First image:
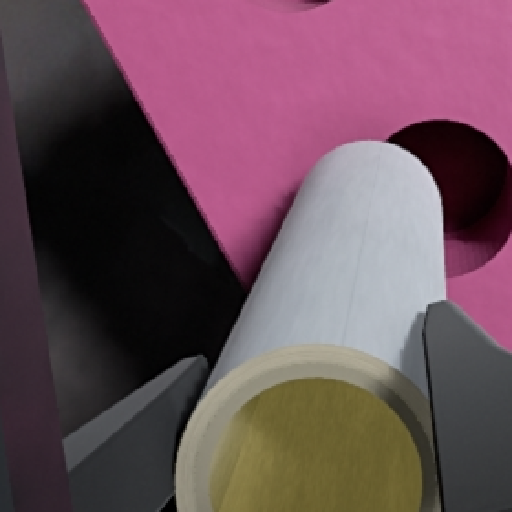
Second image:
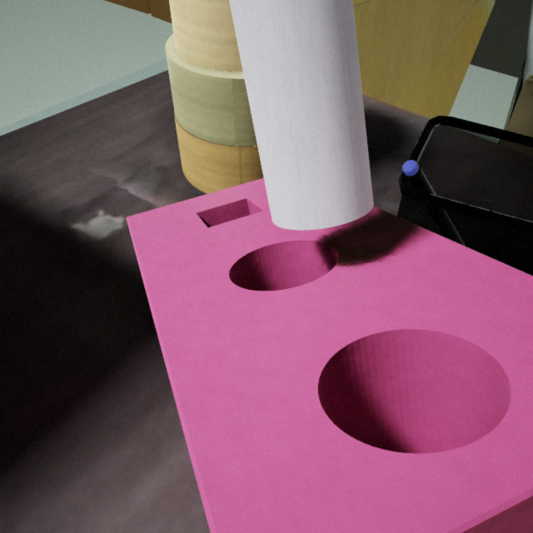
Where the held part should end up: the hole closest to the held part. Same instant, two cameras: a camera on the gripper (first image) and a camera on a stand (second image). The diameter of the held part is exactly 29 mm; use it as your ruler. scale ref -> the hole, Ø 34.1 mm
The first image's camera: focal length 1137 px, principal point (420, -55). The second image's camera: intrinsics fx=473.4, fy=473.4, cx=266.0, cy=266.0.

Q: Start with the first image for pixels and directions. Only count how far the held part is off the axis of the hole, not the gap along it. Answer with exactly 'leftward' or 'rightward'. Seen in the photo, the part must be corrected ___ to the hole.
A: rightward

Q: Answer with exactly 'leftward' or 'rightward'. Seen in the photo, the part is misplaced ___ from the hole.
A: leftward

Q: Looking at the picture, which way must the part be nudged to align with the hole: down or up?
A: Down

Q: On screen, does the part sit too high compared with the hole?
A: Yes
